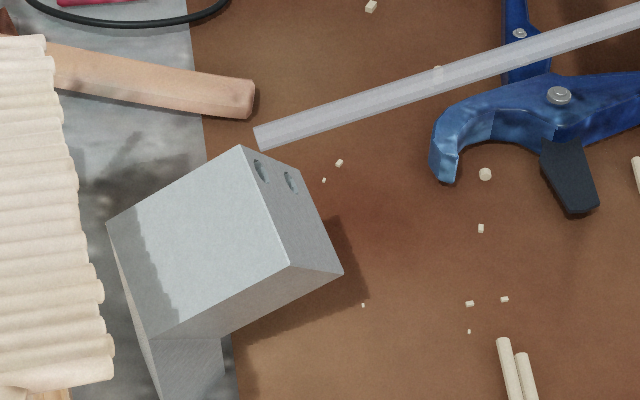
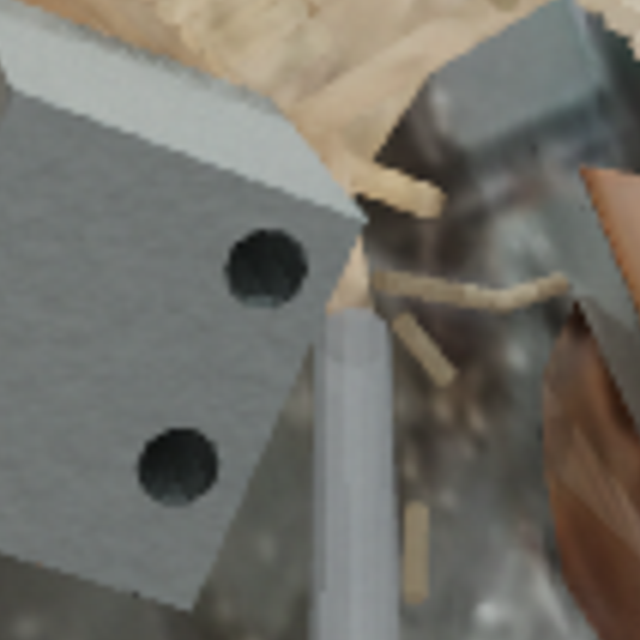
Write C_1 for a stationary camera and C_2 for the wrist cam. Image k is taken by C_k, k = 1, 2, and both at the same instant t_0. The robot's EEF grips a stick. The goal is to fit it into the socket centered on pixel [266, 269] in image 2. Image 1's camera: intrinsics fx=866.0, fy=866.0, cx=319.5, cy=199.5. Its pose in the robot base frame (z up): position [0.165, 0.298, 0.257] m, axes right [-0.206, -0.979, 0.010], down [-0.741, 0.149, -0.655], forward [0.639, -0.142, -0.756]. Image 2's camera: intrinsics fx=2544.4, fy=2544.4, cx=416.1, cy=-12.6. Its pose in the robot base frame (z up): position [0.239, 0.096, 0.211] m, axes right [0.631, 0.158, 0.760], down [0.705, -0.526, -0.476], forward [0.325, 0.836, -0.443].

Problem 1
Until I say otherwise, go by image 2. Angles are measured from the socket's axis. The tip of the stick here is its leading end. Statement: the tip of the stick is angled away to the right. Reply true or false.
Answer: true
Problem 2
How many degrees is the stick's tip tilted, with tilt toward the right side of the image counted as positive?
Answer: 13°
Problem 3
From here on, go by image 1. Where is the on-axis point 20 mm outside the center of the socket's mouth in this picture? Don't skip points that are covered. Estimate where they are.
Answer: (323, 136)
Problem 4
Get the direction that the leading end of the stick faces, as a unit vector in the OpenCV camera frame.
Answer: [-0.95, 0.31, -0.02]
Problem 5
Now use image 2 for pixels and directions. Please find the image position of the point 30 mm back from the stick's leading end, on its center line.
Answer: (354, 544)
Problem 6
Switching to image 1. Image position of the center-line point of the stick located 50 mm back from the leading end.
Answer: (425, 84)
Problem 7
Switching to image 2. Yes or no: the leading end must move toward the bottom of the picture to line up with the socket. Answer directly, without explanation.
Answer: no
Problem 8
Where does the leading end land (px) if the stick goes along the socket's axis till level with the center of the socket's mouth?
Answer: (349, 332)
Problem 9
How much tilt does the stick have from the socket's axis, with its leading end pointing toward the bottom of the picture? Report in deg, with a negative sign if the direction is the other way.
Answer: -15
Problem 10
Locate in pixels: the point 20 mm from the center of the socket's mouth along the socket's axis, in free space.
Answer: (312, 342)
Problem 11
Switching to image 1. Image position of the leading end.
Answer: (256, 139)
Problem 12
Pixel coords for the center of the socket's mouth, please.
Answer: (261, 171)
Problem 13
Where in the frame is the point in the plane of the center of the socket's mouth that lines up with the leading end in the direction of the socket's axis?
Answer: (252, 142)
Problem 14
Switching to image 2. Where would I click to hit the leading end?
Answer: (352, 337)
